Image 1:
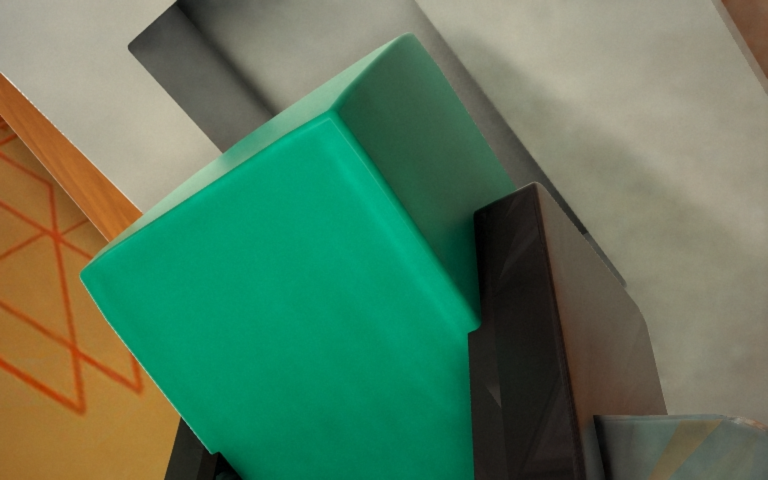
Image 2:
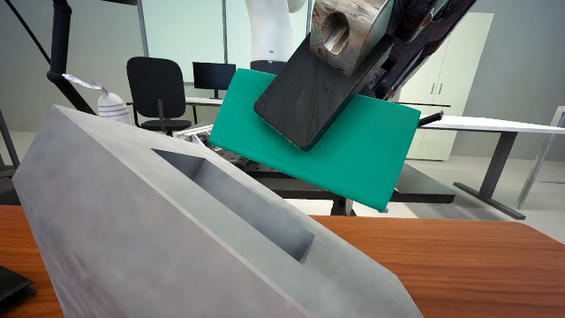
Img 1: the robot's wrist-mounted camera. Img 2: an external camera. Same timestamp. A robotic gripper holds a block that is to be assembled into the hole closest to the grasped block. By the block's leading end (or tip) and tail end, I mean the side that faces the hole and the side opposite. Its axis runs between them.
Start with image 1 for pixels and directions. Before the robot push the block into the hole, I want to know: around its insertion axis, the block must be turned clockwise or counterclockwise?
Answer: Counterclockwise

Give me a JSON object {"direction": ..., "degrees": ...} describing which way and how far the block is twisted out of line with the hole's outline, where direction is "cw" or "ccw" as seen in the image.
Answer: {"direction": "cw", "degrees": 2}

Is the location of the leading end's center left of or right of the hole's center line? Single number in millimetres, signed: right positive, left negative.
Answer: 10.9

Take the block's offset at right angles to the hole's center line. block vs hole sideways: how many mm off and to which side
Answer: 10.9 mm, right
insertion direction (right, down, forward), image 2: [-0.51, 0.86, 0.03]
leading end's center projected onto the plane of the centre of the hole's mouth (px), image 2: (268, 214)
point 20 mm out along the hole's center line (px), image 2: (266, 149)
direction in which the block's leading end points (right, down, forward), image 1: [0.24, -0.41, 0.88]

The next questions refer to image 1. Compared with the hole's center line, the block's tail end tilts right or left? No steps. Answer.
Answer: left

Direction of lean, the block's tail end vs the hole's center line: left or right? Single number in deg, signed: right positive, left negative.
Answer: -8
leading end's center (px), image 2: (292, 174)

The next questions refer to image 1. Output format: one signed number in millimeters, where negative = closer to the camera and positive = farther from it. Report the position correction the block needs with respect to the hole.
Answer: -7.5

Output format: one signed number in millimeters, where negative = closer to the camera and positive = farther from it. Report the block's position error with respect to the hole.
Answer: 7.5
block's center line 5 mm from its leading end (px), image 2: (297, 162)
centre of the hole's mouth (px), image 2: (239, 195)

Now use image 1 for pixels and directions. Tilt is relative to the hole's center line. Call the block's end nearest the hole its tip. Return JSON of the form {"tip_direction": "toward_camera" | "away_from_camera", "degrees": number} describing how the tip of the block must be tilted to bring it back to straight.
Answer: {"tip_direction": "toward_camera", "degrees": 7}
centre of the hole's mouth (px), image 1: (386, 172)
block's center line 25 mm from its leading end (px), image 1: (405, 457)
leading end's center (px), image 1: (454, 318)
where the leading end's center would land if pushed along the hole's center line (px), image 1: (462, 236)
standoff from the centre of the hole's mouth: 17.1 mm

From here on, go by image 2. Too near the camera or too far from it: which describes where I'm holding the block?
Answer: Too near the camera.

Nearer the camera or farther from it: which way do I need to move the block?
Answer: Farther from it.

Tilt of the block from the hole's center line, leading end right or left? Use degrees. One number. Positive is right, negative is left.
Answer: 10
